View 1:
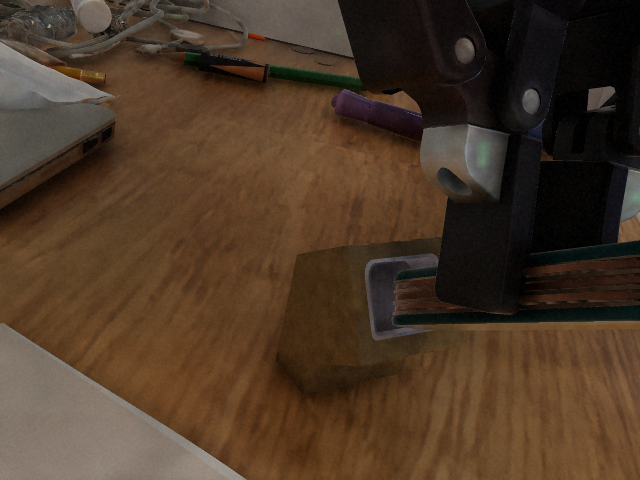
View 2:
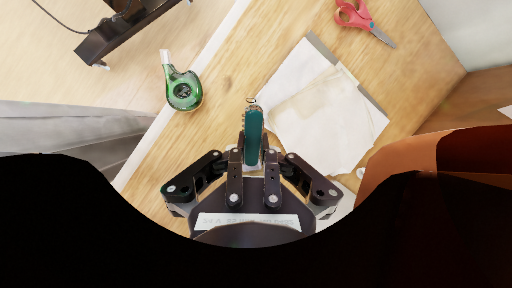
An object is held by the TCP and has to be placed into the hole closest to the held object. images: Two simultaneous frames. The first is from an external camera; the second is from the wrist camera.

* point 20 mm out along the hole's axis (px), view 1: (455, 291)
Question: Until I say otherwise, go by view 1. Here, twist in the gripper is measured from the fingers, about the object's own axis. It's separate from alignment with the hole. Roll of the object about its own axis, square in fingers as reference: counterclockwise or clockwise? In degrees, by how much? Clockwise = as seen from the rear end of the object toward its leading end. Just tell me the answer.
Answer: clockwise, 1°
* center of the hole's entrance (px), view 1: (407, 295)
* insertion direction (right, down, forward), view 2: [-0.02, 0.72, 0.70]
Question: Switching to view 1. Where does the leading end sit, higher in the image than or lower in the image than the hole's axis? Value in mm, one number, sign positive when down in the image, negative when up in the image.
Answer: +1.9
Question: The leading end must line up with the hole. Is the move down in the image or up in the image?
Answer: up
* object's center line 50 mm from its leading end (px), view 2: (252, 137)
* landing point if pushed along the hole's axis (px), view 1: (406, 302)
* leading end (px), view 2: (251, 163)
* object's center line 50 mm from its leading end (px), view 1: (542, 293)
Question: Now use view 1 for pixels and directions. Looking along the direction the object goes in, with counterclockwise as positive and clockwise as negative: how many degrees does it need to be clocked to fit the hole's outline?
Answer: 12°
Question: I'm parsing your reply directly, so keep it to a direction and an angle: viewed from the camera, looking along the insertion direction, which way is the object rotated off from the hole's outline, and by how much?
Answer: clockwise 12°
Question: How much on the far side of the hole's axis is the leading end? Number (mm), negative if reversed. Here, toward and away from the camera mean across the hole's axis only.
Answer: -0.6
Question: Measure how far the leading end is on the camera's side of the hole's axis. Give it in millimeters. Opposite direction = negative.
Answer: +0.6
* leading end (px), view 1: (407, 302)
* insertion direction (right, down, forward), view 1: [-0.53, 0.11, 0.84]
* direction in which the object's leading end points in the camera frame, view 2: [-0.05, 0.72, 0.70]
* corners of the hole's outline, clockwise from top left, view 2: (241, 160), (258, 158), (261, 168), (243, 171)
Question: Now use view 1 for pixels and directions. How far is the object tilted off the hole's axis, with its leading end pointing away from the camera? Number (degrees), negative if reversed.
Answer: +1
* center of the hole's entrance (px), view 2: (250, 164)
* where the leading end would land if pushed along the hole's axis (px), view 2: (251, 163)
